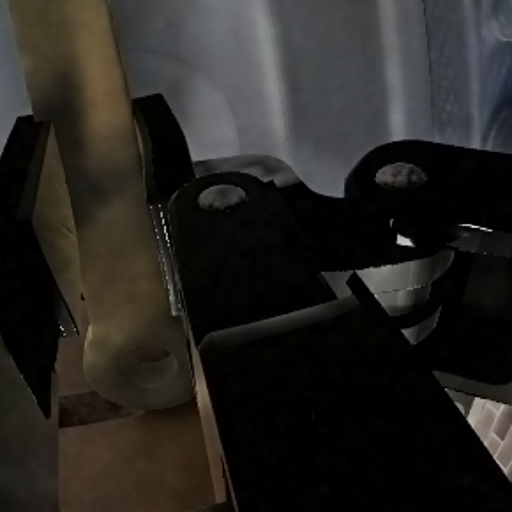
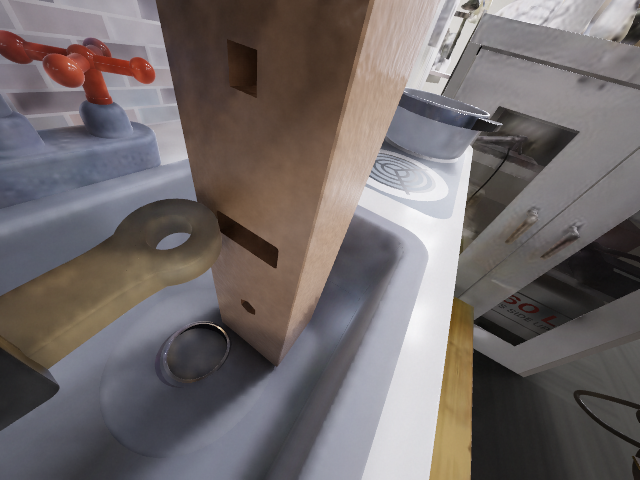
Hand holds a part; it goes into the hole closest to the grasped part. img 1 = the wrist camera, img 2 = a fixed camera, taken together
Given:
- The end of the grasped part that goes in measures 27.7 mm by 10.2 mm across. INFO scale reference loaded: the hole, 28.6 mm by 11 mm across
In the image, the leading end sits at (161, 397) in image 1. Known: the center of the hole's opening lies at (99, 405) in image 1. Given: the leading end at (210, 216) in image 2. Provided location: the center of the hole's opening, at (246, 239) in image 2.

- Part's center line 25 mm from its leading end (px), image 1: (139, 318)
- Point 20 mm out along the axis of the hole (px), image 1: (76, 355)
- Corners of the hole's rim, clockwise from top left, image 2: (216, 208), (279, 249), (276, 269), (219, 231)
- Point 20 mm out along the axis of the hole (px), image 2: (196, 274)
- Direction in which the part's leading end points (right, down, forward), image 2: [0.56, -0.59, 0.58]
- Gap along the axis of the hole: 2.1 mm
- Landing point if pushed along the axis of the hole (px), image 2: (215, 213)
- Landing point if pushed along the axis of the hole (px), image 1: (163, 401)
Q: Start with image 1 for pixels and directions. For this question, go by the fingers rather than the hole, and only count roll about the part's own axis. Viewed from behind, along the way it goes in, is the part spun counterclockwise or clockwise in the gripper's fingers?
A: clockwise
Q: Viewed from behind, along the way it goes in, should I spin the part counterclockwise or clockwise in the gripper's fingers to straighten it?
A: counterclockwise
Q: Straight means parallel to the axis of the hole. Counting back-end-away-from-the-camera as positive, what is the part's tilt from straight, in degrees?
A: 8 degrees
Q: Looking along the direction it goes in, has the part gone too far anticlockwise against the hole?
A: No
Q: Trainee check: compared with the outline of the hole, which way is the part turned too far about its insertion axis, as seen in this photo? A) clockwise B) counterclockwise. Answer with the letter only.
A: A
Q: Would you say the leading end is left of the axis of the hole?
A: No
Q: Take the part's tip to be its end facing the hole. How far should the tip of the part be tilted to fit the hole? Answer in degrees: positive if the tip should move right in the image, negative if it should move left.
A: +3°
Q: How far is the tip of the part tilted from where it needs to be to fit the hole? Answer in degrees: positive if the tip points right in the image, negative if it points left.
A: -3°
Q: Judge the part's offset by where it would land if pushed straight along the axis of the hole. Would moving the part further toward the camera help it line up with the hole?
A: No
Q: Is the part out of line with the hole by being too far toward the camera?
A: Yes
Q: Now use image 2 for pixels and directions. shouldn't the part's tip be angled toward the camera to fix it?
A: no
